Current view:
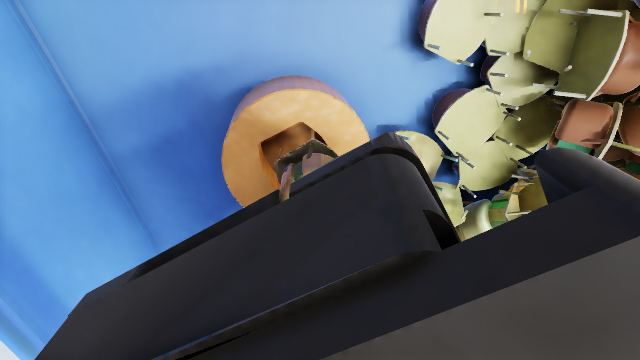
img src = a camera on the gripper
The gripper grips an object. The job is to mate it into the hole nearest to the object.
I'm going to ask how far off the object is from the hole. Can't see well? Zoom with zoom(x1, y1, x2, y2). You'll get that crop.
zoom(250, 100, 450, 300)
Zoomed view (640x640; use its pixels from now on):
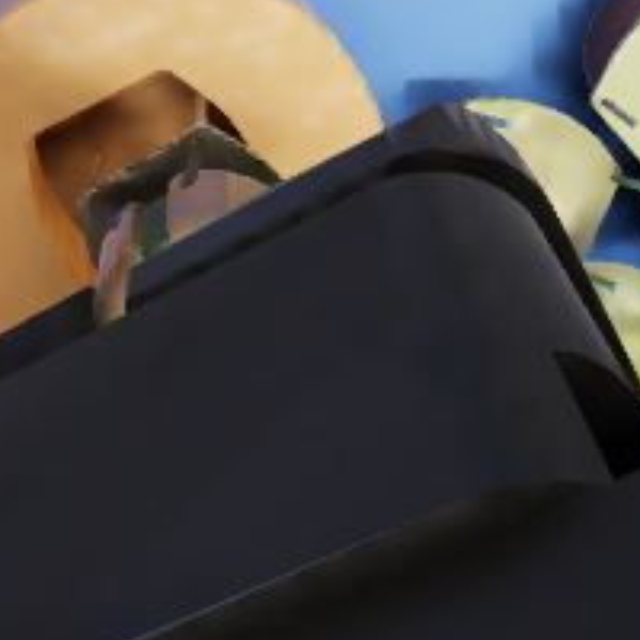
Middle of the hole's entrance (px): (156, 207)
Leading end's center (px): (207, 208)
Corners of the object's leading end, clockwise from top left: (94, 156), (202, 91), (315, 257), (212, 312)
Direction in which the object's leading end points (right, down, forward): [-0.02, -0.50, 0.87]
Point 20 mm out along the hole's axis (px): (167, 276)
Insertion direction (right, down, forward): [-0.12, -0.45, 0.88]
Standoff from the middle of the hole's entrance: 1.4 mm
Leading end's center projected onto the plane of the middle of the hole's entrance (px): (206, 204)
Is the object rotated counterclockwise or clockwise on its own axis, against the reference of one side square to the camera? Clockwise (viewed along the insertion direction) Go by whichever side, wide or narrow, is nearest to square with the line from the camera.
Counterclockwise
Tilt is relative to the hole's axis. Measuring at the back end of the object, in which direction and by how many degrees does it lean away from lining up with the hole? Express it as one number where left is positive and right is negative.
+6°
